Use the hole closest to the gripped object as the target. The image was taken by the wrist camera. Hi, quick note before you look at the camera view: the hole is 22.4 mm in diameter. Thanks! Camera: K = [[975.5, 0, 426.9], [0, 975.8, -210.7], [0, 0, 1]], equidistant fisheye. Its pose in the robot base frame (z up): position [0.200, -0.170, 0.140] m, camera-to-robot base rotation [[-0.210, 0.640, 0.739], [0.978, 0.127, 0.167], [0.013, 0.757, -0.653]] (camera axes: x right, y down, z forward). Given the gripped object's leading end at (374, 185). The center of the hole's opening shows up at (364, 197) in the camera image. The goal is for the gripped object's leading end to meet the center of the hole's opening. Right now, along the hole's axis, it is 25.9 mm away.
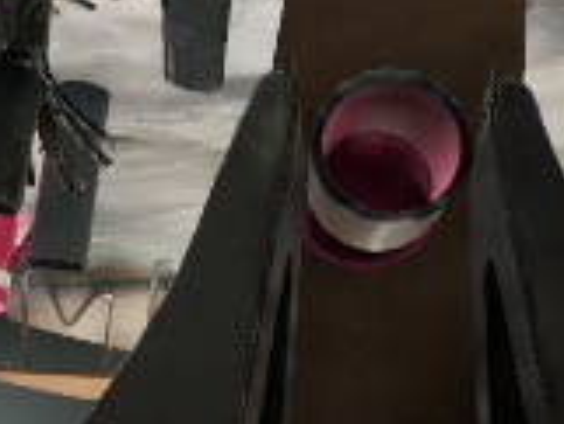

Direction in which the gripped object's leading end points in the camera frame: [-0.13, 0.57, 0.81]
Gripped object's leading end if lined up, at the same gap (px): (349, 146)
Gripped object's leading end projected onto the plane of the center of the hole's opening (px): (385, 231)
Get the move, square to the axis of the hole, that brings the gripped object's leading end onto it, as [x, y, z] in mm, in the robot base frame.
[0.8, -3.5, -6.0]
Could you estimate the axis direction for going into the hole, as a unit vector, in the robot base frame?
[0.97, 0.23, 0.00]
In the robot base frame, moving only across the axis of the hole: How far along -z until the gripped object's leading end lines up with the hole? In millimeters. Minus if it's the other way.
6.0
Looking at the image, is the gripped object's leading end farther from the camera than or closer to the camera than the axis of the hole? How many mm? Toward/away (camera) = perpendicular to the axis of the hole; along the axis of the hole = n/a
Closer, 6.7 mm
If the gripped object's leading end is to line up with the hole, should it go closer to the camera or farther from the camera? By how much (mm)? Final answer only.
Farther, 6.7 mm
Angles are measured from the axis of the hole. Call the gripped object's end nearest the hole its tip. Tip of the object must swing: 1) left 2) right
2
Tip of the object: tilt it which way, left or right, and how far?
7° to the right
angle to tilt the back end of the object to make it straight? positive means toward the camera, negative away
-8°
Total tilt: 11°
